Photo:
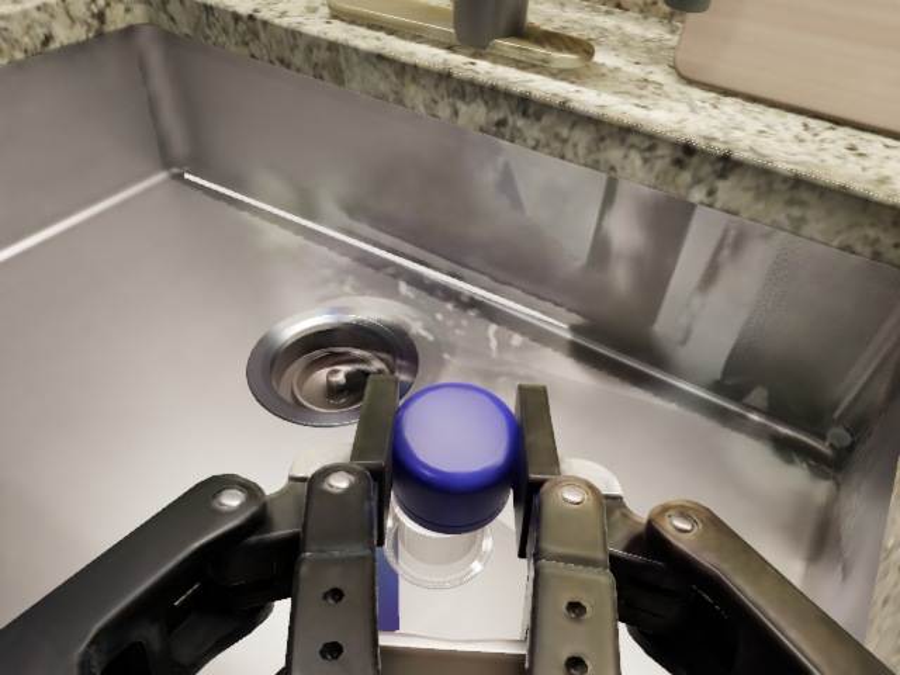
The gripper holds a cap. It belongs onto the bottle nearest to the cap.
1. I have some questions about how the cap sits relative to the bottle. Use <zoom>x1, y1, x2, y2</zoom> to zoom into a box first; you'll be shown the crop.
<zoom>340, 370, 540, 570</zoom>
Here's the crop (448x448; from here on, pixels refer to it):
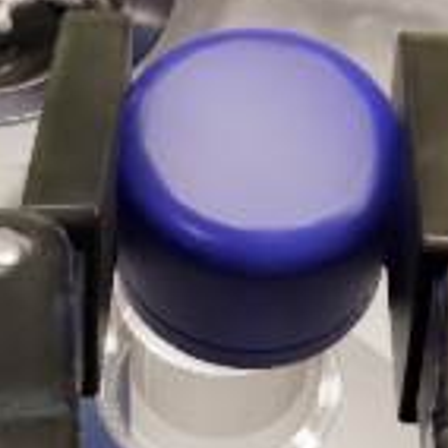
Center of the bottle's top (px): (225, 276)
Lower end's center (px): (248, 245)
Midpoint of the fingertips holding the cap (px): (256, 97)
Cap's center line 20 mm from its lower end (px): (258, 141)
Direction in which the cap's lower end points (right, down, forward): [-0.05, 0.68, 0.73]
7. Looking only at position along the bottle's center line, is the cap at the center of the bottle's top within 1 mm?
No
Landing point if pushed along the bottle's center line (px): (246, 279)
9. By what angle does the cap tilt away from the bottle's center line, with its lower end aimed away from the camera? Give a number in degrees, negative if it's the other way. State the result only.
4
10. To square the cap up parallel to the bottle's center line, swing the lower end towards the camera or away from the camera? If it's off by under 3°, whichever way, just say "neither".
Towards
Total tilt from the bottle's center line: 4°
